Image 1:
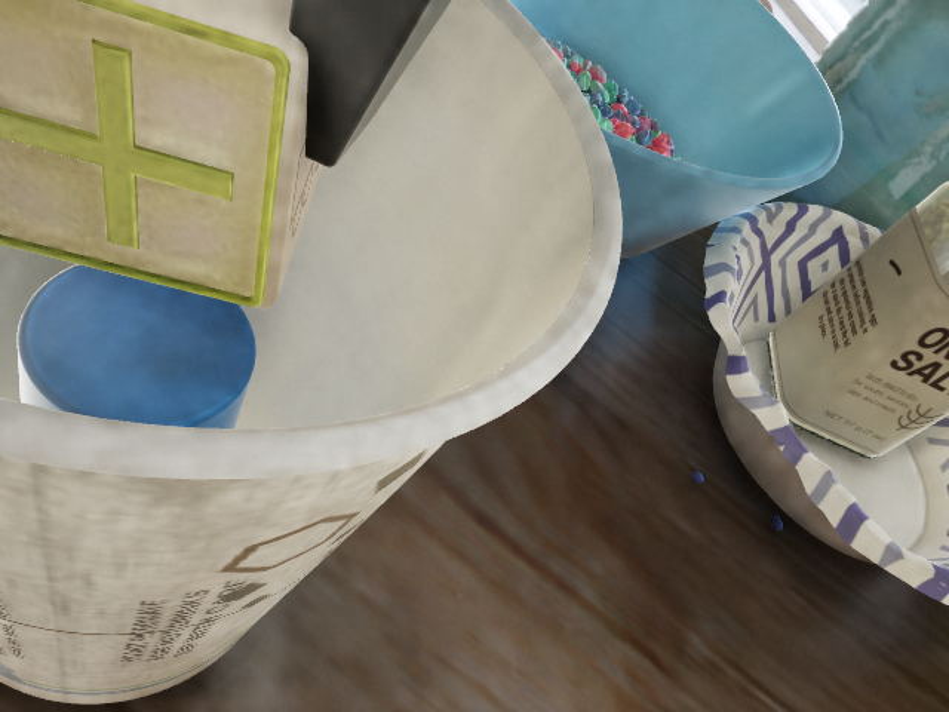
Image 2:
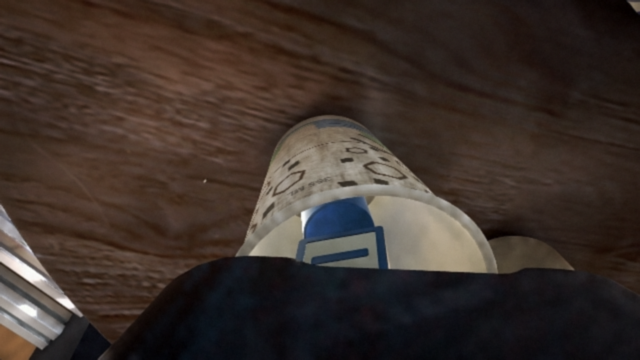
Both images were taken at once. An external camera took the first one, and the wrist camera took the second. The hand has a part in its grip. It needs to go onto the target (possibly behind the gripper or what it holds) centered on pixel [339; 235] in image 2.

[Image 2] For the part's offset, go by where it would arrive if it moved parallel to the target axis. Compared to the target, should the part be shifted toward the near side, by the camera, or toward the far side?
Toward the far side, 2 mm.

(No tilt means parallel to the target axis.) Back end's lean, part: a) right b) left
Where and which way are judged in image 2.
b

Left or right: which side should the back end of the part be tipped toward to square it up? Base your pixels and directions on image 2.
Right

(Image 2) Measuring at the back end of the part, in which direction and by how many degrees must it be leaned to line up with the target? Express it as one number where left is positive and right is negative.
-6°
